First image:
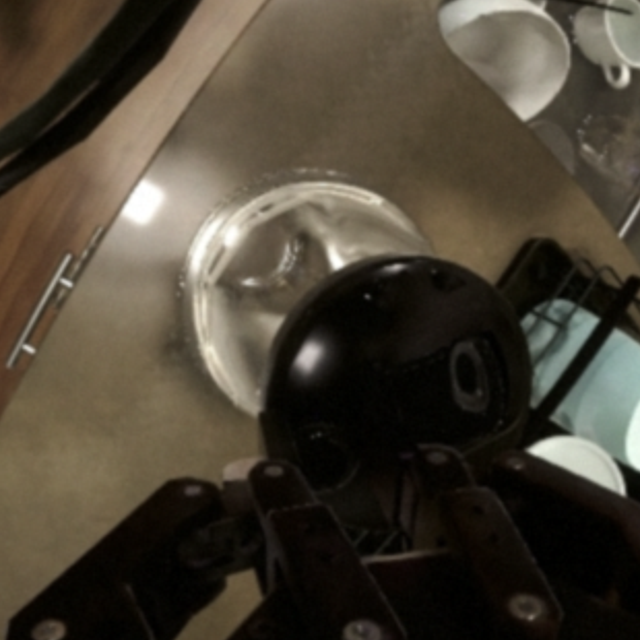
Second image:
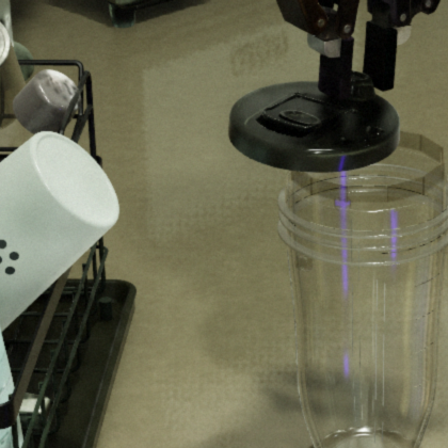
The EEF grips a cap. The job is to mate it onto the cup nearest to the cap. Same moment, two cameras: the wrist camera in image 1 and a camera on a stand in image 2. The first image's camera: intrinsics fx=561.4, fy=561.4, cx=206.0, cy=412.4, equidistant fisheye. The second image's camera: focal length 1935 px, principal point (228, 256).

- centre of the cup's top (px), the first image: (335, 324)
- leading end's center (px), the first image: (398, 394)
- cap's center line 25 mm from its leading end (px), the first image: (426, 420)
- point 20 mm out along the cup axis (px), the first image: (352, 341)
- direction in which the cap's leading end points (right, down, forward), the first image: [-0.04, -0.35, 0.94]
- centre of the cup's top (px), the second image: (367, 155)
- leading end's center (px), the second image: (313, 135)
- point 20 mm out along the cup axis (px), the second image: (367, 122)
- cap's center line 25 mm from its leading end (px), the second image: (315, 95)
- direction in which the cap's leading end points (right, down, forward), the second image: [-0.01, 0.88, 0.48]
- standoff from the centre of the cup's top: 9.9 mm
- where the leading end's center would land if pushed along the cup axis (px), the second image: (314, 151)
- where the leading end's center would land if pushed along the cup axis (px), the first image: (388, 383)
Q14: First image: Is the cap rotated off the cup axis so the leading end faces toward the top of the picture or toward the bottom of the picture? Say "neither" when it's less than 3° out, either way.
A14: down
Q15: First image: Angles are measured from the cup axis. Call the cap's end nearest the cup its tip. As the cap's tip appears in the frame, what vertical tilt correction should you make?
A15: Tip tilted up
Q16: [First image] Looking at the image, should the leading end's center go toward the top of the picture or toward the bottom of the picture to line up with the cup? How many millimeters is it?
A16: up, 21.8 mm
